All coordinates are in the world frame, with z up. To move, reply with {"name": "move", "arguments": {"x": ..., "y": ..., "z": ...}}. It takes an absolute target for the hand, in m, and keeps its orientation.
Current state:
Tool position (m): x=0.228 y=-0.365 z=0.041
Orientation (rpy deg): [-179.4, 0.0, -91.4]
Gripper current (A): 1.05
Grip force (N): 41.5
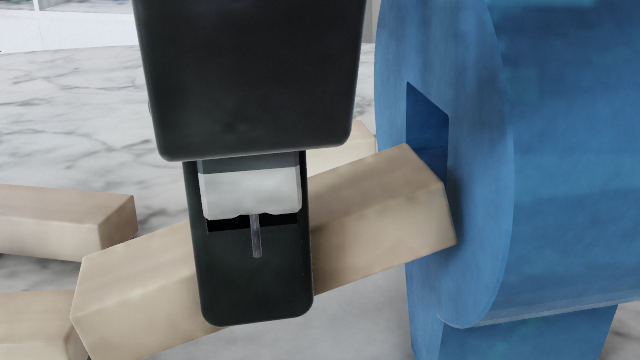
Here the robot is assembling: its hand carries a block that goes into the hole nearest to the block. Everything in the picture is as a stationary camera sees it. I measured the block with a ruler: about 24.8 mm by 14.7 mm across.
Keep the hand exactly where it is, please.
{"name": "move", "arguments": {"x": 0.228, "y": -0.365, "z": 0.041}}
